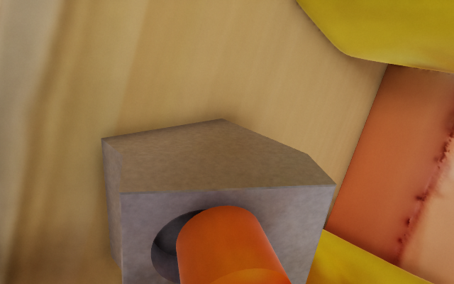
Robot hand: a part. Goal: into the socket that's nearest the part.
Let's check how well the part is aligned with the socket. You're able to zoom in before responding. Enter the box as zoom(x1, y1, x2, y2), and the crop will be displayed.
zoom(90, 44, 330, 284)
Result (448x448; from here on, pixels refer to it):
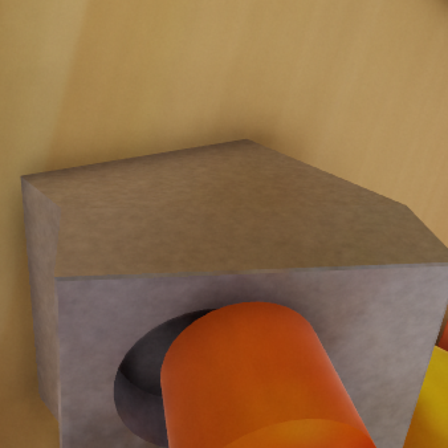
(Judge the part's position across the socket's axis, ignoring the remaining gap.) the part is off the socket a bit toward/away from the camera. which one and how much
toward, 2 mm
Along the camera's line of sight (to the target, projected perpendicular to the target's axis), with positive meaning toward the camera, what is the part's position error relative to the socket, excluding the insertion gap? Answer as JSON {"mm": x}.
{"mm": 2}
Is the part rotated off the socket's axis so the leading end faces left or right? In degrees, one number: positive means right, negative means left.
0
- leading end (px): (242, 367)
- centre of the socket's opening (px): (206, 383)
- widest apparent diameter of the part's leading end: 163 px
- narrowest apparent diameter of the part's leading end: 118 px
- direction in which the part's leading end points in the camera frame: [-0.23, -0.44, 0.87]
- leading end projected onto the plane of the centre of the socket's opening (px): (241, 366)
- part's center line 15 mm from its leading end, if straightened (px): (259, 426)
